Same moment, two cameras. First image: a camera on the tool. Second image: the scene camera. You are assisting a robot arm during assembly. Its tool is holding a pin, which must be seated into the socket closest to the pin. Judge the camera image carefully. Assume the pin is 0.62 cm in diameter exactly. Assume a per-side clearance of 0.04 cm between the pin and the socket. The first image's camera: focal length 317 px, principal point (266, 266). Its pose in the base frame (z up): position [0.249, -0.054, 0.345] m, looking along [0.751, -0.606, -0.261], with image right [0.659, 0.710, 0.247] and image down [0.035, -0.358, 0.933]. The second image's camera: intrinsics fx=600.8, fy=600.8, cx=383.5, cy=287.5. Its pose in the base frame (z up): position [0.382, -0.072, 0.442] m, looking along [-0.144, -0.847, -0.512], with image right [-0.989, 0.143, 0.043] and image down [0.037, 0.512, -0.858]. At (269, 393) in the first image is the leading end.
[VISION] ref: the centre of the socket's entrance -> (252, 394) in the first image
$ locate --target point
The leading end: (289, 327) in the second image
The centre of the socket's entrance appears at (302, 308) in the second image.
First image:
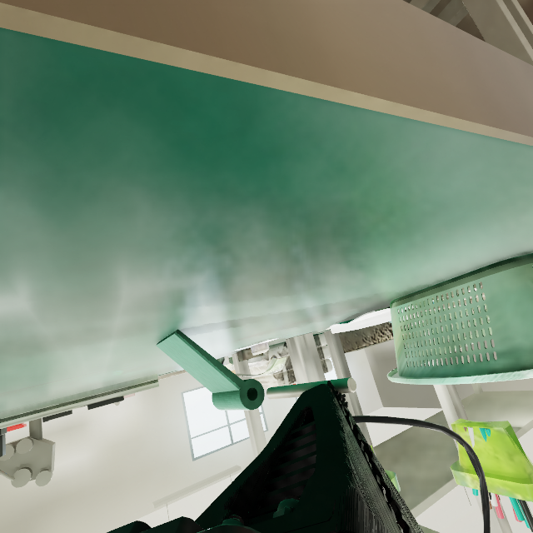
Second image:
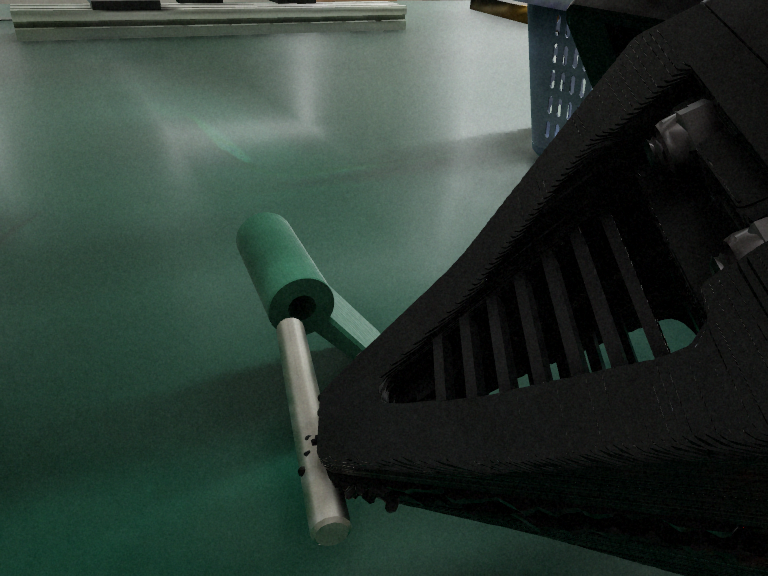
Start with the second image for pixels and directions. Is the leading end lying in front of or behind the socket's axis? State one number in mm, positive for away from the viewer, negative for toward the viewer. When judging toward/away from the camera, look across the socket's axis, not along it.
-3.4
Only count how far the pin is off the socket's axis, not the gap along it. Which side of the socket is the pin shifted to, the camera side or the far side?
The camera side, 3.4 mm.
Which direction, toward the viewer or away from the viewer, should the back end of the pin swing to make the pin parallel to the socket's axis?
away
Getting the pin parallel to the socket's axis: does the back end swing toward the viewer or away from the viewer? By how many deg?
4° away
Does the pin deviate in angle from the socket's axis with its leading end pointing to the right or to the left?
right
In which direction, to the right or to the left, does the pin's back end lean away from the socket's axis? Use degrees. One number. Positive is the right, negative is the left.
-8
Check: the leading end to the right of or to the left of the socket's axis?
left
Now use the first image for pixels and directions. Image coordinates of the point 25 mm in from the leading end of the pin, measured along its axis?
(302, 390)
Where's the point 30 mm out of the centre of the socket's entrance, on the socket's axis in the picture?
(282, 391)
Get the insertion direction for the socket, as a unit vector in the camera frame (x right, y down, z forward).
[-0.52, 0.36, 0.77]
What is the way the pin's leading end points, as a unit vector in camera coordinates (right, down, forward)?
[-0.65, 0.34, 0.68]
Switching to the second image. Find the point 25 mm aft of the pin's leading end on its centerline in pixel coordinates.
(304, 400)
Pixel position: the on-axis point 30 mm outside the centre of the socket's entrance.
(344, 385)
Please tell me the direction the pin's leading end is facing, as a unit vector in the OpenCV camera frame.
[-0.24, -0.49, 0.84]
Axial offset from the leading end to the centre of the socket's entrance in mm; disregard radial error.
9.4 mm
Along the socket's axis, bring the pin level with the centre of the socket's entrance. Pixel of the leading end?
(279, 306)
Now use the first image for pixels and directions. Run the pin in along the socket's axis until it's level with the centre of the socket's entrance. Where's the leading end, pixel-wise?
(261, 394)
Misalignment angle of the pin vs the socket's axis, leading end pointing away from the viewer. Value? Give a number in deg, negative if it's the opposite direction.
-9
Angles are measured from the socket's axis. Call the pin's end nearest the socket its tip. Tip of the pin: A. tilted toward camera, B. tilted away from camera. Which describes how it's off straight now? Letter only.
A
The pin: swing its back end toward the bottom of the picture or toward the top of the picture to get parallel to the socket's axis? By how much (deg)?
1° down
